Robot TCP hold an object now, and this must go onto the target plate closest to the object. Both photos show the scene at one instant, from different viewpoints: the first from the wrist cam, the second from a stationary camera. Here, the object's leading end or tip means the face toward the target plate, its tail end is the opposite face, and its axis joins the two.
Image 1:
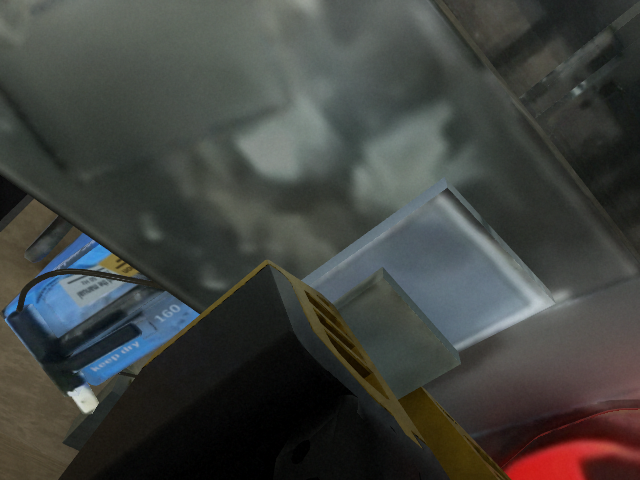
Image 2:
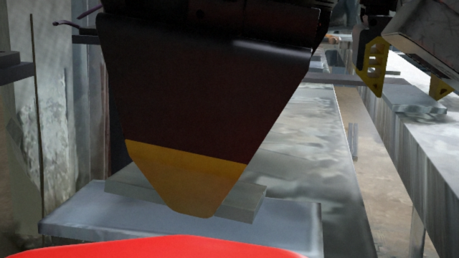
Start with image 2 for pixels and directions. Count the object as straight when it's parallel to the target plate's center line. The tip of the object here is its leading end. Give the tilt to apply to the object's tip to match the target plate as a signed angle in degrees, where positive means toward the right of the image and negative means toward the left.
+7°
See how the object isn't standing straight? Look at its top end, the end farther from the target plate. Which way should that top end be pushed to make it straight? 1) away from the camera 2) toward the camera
2
